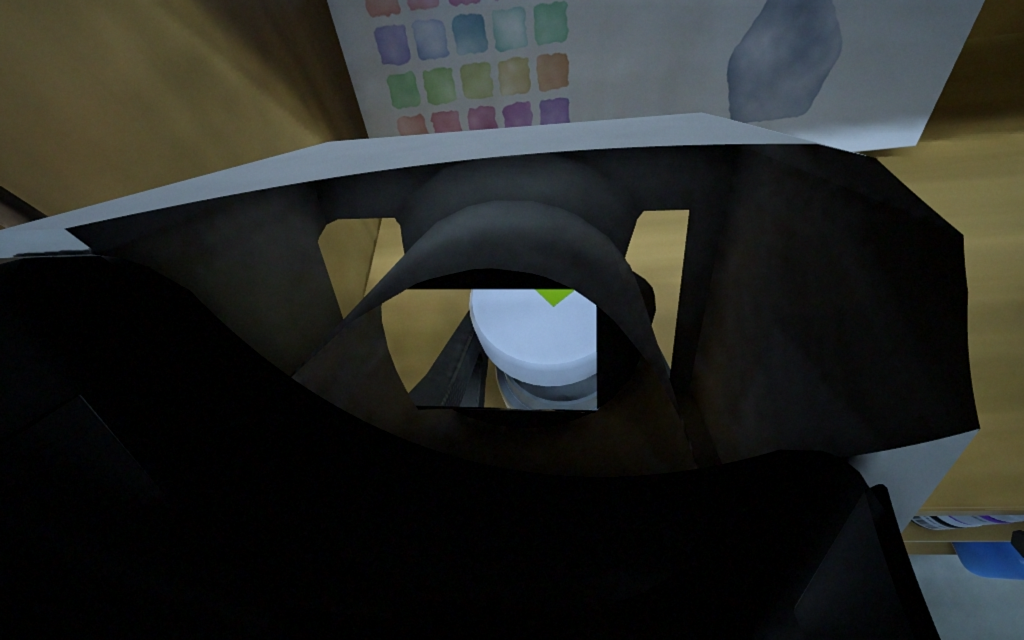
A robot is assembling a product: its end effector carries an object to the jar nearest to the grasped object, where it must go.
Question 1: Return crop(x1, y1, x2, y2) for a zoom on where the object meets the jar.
crop(430, 210, 680, 460)
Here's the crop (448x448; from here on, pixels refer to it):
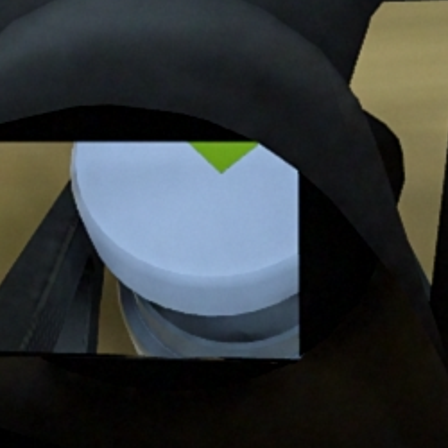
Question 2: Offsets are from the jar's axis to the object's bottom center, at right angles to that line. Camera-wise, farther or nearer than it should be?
Farther
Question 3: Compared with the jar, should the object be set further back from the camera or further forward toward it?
Further forward
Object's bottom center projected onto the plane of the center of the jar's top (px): (217, 219)
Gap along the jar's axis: 10.8 mm
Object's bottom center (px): (215, 190)
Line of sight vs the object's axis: 29 deg
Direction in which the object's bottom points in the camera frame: [0.12, 0.48, 0.87]
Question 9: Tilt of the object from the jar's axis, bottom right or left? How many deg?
0 deg
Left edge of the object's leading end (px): (84, 197)
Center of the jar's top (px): (233, 241)
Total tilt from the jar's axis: 2 deg
